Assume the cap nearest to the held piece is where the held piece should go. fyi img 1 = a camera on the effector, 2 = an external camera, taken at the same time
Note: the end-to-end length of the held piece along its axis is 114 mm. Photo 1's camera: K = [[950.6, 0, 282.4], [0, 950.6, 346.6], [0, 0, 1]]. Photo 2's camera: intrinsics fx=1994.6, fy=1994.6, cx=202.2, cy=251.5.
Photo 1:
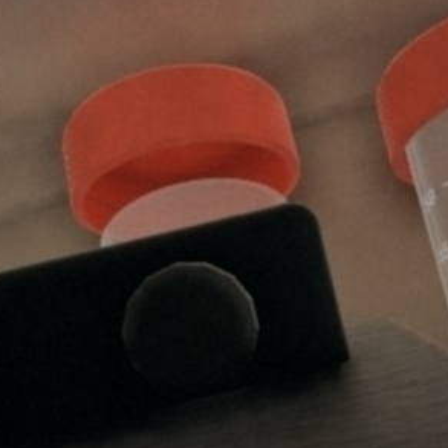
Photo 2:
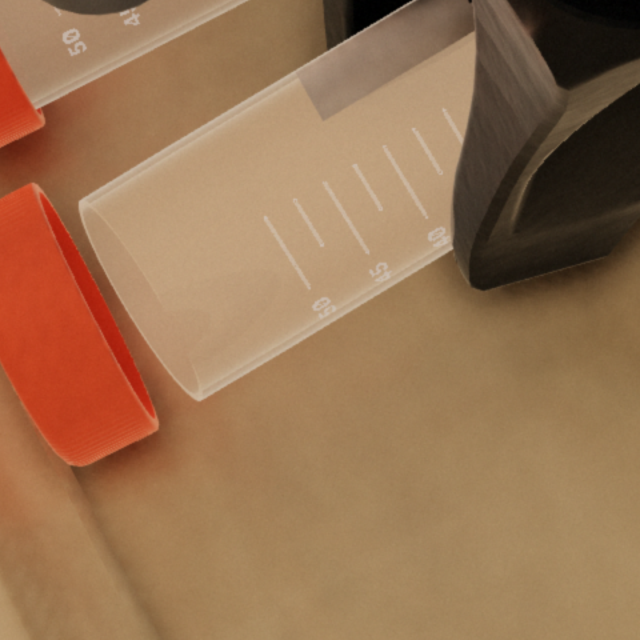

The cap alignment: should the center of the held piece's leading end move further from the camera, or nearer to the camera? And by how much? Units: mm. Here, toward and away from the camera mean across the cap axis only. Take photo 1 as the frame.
3.8 mm nearer
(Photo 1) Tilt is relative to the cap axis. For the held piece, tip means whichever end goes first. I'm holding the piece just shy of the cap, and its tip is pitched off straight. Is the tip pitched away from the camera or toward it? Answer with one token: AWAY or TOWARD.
AWAY
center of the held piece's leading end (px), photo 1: [198, 234]
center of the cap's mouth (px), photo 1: [188, 194]
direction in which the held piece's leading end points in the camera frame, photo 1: [-0.21, -0.90, 0.38]
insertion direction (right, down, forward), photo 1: [-0.21, -0.94, 0.27]
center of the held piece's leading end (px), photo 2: [141, 299]
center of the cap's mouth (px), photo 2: [97, 305]
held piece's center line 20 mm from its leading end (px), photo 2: [275, 219]
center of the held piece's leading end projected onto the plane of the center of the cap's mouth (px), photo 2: [105, 317]
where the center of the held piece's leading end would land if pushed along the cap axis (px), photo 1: [192, 204]
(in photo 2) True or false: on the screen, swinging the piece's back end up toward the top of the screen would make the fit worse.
True
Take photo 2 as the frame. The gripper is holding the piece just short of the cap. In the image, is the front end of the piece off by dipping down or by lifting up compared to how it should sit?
down
